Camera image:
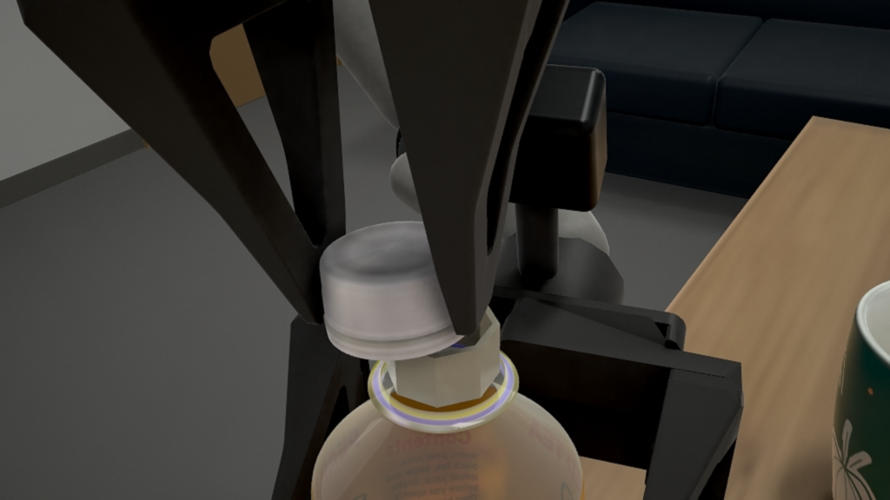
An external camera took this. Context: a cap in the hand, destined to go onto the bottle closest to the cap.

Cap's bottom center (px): (401, 320)
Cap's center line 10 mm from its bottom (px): (395, 275)
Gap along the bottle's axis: 3 mm
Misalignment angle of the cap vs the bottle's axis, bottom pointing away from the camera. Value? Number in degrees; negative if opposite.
-5.6
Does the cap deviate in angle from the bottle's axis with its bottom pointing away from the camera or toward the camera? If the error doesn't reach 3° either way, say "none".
Toward
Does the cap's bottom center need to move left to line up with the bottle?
No
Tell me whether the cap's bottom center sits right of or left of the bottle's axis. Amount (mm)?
8 mm left
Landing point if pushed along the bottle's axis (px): (402, 331)
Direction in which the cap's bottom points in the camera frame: [0.09, 0.90, 0.42]
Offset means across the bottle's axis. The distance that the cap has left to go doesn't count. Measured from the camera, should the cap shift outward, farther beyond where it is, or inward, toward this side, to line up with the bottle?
Outward
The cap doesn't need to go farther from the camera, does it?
Yes, it does.
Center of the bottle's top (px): (441, 322)
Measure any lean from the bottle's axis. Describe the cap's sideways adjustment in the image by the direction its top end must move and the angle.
Right, 3.2°
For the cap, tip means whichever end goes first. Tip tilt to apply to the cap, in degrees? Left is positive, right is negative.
+3.2°
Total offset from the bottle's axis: 8 mm
